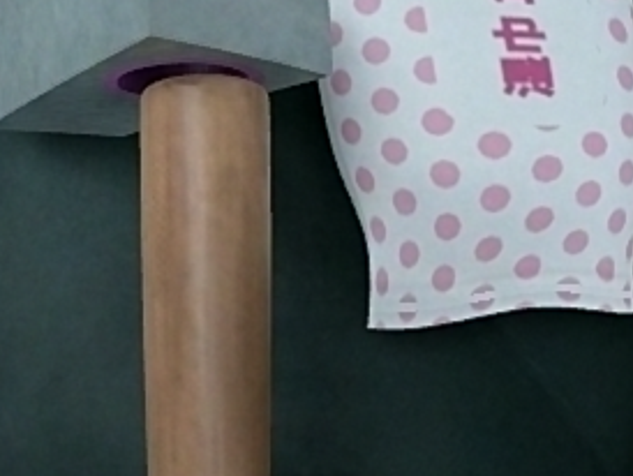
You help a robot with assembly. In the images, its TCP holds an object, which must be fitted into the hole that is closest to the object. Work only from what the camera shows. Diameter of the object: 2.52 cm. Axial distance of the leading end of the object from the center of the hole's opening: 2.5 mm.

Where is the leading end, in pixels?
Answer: x=204, y=89

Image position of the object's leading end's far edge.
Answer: x=203, y=104

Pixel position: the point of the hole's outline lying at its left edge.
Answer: x=116, y=84

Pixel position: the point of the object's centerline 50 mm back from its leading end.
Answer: x=207, y=338

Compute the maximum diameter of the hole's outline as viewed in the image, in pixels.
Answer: 135 px

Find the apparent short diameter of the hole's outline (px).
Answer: 34 px

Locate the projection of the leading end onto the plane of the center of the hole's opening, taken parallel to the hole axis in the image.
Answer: x=204, y=77

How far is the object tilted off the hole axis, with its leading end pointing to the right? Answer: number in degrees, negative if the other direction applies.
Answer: +1

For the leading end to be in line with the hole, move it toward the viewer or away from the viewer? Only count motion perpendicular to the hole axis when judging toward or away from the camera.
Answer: Away

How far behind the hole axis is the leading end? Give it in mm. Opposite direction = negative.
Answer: -3.0

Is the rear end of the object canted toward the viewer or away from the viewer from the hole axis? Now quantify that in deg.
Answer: Toward, 1 deg

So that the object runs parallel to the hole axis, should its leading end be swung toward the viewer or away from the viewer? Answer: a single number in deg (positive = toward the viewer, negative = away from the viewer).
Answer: +1
